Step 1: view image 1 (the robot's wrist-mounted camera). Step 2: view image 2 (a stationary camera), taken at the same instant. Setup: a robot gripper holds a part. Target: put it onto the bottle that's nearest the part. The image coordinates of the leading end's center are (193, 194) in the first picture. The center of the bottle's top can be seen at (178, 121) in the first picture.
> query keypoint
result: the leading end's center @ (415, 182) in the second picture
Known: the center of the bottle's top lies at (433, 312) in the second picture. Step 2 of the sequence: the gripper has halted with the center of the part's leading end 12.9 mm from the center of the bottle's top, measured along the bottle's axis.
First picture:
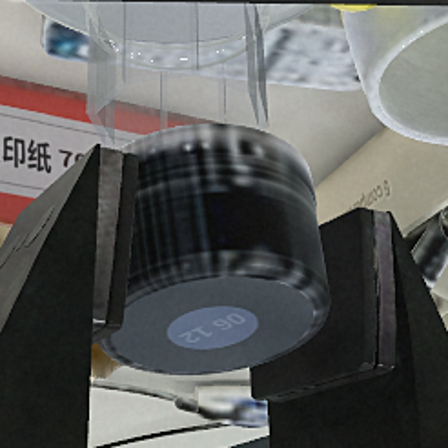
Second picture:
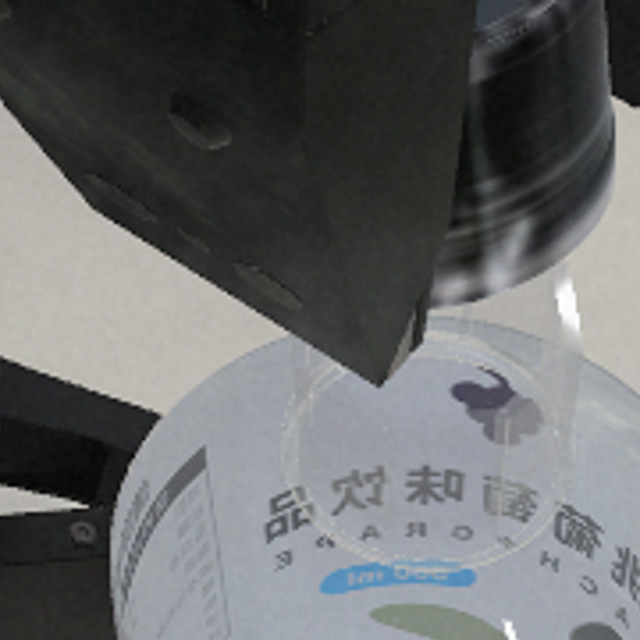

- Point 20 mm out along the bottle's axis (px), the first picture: (180, 248)
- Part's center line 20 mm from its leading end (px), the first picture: (211, 326)
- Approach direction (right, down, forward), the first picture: [0.00, -0.89, 0.46]
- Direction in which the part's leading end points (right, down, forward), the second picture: [0.09, 0.64, 0.76]
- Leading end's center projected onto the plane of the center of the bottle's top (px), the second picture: (414, 294)
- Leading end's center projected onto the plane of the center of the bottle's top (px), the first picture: (191, 113)
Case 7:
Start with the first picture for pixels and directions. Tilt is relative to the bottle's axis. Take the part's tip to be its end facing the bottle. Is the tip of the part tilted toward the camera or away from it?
away
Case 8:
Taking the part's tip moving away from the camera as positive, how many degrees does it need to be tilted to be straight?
-7°
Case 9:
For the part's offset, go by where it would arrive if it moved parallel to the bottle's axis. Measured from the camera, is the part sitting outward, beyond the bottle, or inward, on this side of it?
Inward
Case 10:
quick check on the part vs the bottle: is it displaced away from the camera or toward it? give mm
toward the camera, 1.9 mm
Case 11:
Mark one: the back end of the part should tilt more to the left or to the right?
left
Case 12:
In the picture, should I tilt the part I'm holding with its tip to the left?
No
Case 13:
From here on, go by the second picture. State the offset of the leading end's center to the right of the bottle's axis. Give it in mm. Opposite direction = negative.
-1.7
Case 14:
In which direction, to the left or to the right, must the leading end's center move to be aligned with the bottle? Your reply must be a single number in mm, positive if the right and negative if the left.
1.7
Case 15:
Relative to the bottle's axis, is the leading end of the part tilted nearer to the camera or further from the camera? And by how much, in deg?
Nearer, 6 degrees
